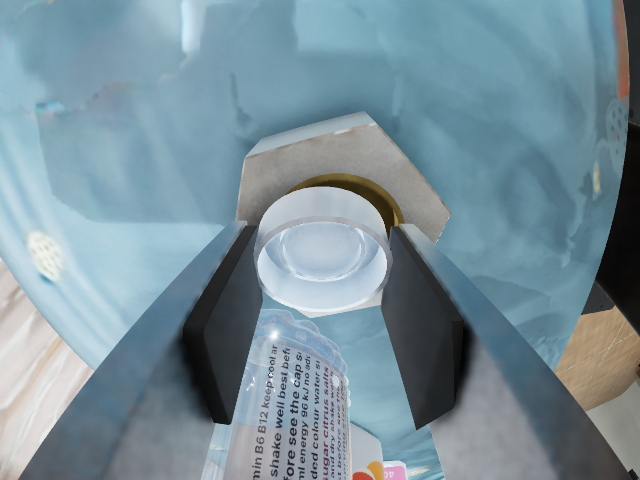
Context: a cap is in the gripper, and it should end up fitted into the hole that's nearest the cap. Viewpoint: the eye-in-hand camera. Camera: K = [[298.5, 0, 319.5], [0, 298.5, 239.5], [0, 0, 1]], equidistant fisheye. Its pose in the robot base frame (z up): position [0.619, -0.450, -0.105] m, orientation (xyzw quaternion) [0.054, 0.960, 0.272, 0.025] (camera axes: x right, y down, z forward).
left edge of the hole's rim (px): (274,240)
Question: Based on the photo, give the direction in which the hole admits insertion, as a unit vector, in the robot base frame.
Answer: [0.00, 0.00, -1.00]
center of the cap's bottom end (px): (321,238)
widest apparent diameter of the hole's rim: 125 px
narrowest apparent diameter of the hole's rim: 107 px
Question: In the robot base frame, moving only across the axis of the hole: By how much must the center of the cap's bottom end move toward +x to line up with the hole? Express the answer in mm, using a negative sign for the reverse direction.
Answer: -3.9
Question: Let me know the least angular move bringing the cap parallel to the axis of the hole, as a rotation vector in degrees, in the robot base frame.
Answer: [11, 0, 0]
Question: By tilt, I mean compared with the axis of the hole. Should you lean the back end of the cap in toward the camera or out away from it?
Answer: toward
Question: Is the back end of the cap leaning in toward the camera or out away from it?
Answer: away
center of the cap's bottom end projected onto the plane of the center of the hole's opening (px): (322,229)
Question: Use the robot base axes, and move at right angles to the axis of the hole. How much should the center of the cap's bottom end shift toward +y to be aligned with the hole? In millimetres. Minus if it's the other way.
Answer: 3.9
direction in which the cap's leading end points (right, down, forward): [0.00, -0.67, 0.74]
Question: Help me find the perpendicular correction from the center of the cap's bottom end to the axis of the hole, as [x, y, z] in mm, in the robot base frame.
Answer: [-3.9, 3.9, 0.0]
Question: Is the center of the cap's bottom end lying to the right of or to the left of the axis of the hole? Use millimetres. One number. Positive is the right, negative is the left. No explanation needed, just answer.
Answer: -4.2
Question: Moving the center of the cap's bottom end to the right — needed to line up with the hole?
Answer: yes
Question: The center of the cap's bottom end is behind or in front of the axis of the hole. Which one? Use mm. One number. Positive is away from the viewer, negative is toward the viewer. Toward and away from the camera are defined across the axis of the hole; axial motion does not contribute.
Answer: -3.5
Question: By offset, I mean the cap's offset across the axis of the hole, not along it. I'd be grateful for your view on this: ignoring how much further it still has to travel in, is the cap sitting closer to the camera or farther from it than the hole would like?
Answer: closer
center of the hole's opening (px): (337,239)
